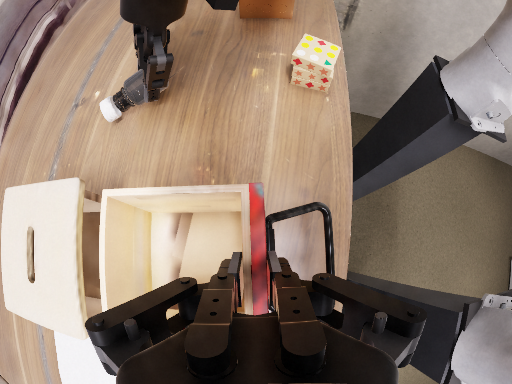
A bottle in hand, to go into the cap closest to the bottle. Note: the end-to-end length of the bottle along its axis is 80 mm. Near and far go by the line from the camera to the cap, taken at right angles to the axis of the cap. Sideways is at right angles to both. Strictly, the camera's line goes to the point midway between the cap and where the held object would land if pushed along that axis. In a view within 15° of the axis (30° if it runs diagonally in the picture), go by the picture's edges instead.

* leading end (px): (119, 103)
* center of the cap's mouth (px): (115, 106)
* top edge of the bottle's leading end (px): (113, 95)
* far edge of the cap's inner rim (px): (118, 104)
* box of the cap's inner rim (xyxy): [109, 96, 121, 115]
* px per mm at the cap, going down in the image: 0.6
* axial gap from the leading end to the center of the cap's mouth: 5.5 mm
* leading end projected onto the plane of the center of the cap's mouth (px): (116, 105)
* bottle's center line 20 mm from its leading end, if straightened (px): (130, 97)
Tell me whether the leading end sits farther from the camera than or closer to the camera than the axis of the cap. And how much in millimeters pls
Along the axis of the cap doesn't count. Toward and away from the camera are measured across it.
Unclear from this view: probably between 8.0 mm closer and 15.0 mm farther. I'd look again from closer, or from another side.
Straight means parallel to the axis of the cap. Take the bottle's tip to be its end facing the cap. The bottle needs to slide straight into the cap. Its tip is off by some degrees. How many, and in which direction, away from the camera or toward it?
7.9 degrees, away from the camera.
